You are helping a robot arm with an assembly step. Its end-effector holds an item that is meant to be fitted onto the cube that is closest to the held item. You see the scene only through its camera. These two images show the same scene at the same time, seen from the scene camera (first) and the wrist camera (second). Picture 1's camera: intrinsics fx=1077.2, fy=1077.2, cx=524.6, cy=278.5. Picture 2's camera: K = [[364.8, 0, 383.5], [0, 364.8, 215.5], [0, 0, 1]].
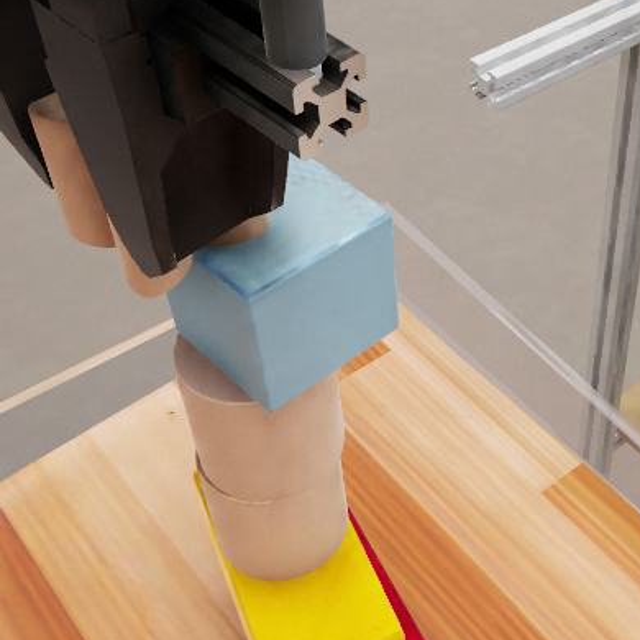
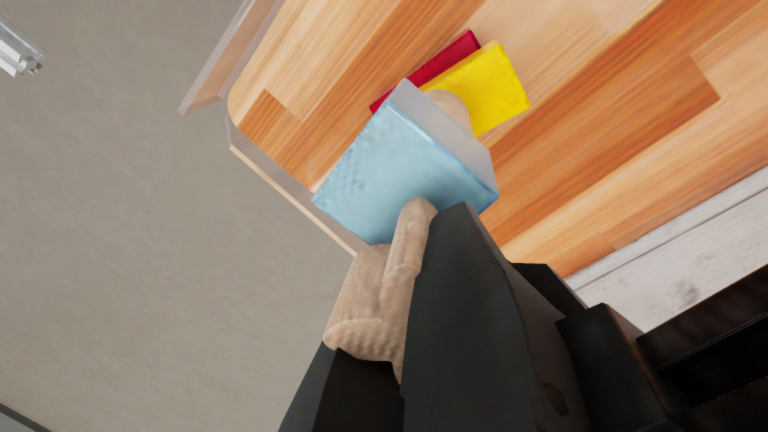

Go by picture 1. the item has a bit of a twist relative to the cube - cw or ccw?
ccw
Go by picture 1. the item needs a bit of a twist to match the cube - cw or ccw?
cw
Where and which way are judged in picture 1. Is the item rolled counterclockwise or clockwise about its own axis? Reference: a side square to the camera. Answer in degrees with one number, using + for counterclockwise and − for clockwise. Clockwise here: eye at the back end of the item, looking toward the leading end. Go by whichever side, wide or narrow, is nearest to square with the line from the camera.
27.2
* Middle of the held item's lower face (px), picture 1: (169, 225)
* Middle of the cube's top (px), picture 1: (268, 212)
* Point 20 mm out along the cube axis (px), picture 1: (252, 115)
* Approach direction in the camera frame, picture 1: [-0.03, 0.72, 0.70]
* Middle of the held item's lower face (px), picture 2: (423, 260)
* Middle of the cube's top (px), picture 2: (399, 199)
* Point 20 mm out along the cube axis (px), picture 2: (384, 253)
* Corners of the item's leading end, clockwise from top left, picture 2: (413, 189), (505, 258), (432, 319), (349, 263)
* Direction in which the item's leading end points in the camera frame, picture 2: [0.16, -0.47, 0.87]
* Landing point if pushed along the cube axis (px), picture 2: (424, 259)
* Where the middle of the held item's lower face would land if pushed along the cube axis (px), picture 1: (170, 228)
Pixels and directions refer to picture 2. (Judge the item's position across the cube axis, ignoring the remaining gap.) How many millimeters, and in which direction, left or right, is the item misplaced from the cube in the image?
7.8 mm, right
